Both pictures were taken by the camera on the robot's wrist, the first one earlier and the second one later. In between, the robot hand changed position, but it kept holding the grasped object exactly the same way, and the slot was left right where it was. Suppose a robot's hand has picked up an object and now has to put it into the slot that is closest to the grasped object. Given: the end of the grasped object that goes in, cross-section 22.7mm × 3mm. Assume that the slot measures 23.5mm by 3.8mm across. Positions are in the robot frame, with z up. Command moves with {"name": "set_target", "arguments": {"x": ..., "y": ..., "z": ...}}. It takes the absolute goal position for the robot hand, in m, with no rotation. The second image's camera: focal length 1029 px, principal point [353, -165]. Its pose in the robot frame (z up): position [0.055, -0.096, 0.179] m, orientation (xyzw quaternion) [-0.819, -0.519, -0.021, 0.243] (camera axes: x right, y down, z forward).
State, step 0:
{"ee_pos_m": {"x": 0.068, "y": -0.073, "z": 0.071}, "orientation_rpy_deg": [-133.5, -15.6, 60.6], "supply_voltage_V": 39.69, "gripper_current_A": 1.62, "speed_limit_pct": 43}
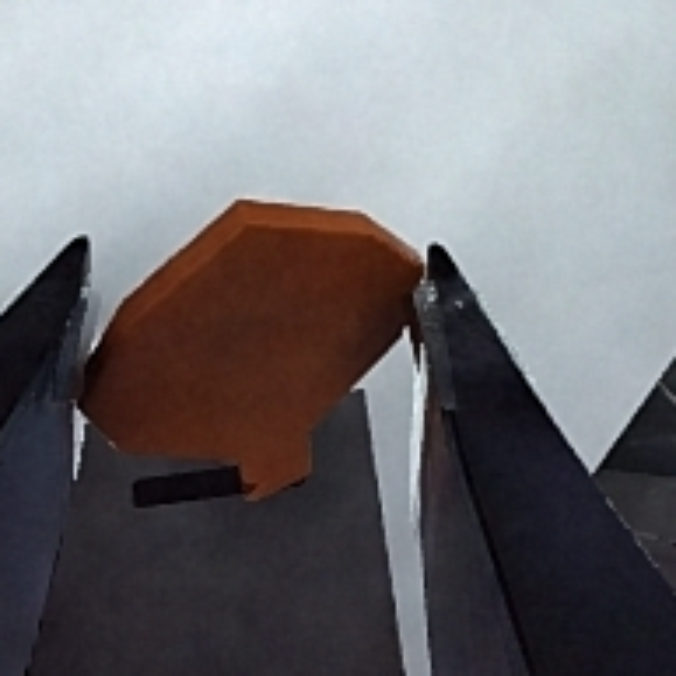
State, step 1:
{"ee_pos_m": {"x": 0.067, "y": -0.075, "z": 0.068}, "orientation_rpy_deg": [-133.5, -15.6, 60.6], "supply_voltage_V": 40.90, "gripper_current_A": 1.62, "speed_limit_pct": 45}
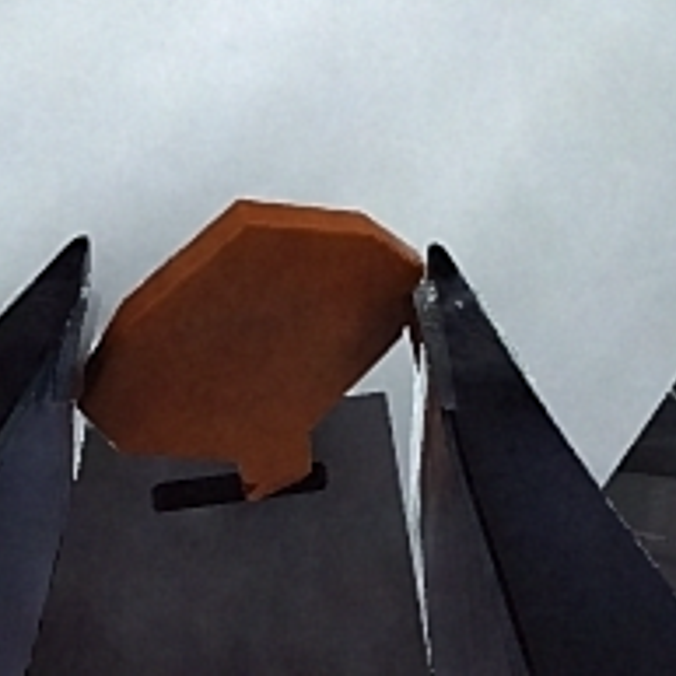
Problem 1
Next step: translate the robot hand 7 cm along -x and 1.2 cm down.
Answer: {"name": "set_target", "arguments": {"x": -0.003, "y": -0.075, "z": 0.056}}
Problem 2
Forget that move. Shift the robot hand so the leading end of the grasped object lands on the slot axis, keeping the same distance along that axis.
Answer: {"name": "set_target", "arguments": {"x": 0.058, "y": -0.075, "z": 0.061}}
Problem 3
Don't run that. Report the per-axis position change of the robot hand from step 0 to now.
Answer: {"x": -0.001, "y": -0.002, "z": -0.003}
